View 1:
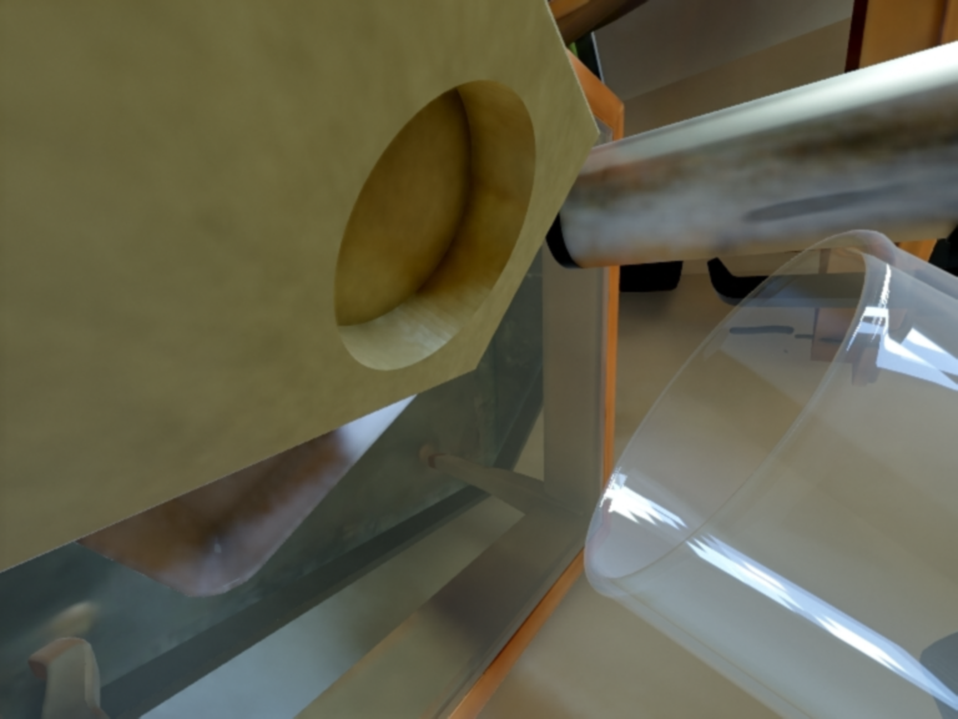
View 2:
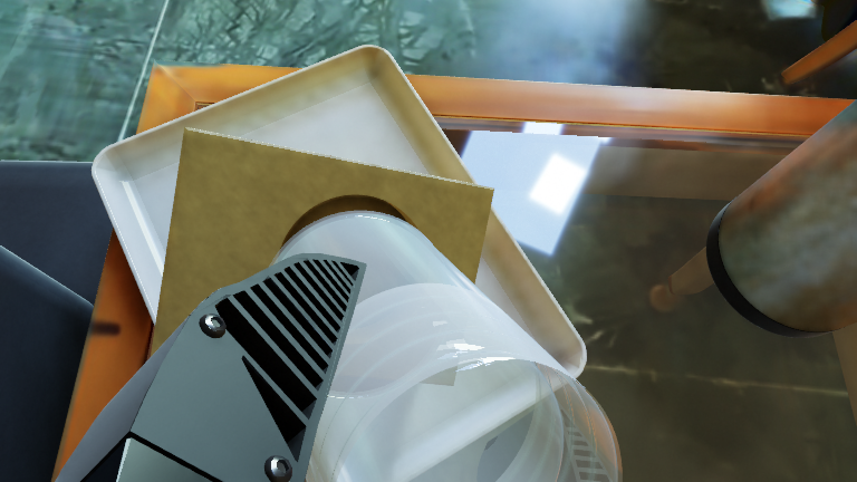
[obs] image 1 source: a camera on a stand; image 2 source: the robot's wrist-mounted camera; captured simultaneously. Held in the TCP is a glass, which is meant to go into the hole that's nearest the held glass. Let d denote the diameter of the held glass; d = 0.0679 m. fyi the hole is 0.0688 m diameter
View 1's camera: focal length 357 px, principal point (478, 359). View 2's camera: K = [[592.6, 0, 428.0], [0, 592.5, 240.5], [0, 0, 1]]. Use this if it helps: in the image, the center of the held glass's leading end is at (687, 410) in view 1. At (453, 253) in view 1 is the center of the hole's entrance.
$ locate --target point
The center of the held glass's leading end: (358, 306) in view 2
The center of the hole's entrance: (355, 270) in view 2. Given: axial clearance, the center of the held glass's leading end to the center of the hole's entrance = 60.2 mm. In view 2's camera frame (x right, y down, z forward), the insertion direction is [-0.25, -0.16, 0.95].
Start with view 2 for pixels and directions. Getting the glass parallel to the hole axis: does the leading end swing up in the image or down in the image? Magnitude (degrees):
0°

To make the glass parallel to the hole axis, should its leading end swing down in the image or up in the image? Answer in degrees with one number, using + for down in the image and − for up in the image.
0

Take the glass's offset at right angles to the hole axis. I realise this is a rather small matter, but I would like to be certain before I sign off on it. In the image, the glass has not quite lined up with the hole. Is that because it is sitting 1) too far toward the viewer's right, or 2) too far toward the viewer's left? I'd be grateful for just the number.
2

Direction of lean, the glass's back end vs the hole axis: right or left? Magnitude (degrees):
Right, 1°

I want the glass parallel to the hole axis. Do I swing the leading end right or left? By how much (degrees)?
Right, 1°
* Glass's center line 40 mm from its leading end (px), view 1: (946, 567)
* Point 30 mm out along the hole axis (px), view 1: (557, 316)
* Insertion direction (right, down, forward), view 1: [-0.78, -0.55, 0.29]
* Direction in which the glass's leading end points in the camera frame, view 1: [-0.79, -0.54, 0.28]
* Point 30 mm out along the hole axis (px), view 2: (365, 286)
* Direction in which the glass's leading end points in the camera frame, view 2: [-0.27, -0.15, 0.95]
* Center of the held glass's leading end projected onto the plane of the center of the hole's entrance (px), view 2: (339, 270)
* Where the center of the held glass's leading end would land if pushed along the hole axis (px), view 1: (436, 254)

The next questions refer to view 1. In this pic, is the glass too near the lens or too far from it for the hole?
Too near

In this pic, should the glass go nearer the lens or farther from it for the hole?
Farther
